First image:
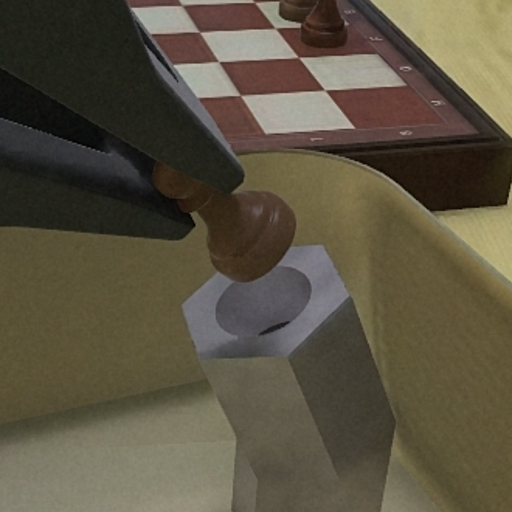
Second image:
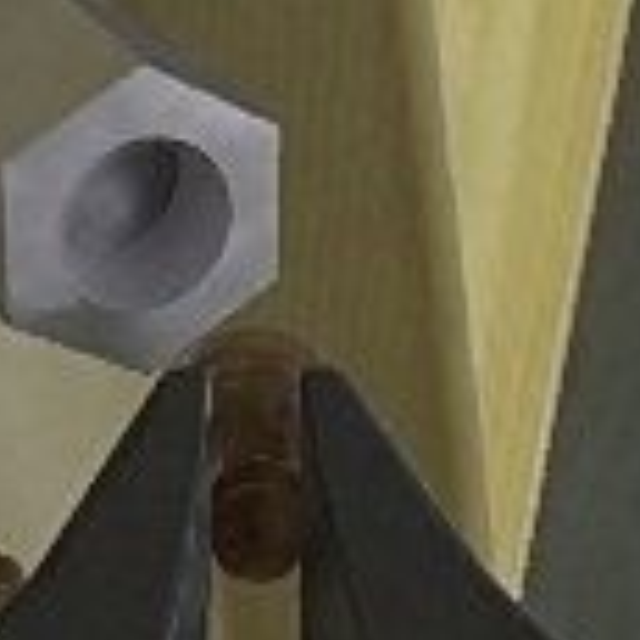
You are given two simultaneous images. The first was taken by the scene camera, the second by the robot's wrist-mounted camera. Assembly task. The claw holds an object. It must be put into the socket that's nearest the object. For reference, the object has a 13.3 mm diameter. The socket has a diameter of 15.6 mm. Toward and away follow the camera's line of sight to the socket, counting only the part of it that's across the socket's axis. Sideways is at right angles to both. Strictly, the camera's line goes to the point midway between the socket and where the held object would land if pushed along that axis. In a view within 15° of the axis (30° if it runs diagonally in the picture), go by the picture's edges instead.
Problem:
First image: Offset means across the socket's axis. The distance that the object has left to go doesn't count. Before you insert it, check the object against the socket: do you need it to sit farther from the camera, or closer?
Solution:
Farther
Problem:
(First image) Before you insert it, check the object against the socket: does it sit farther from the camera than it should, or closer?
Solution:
Closer
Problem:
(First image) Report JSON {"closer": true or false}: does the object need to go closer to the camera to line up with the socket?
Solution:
{"closer": false}
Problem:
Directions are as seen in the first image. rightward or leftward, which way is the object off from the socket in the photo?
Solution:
rightward
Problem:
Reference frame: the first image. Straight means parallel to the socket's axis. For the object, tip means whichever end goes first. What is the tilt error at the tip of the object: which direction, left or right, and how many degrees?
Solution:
Right, 23.3°
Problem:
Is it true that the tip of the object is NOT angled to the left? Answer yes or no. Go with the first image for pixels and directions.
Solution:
yes
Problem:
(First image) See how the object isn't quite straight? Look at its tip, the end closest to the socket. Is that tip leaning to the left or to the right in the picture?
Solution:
Right
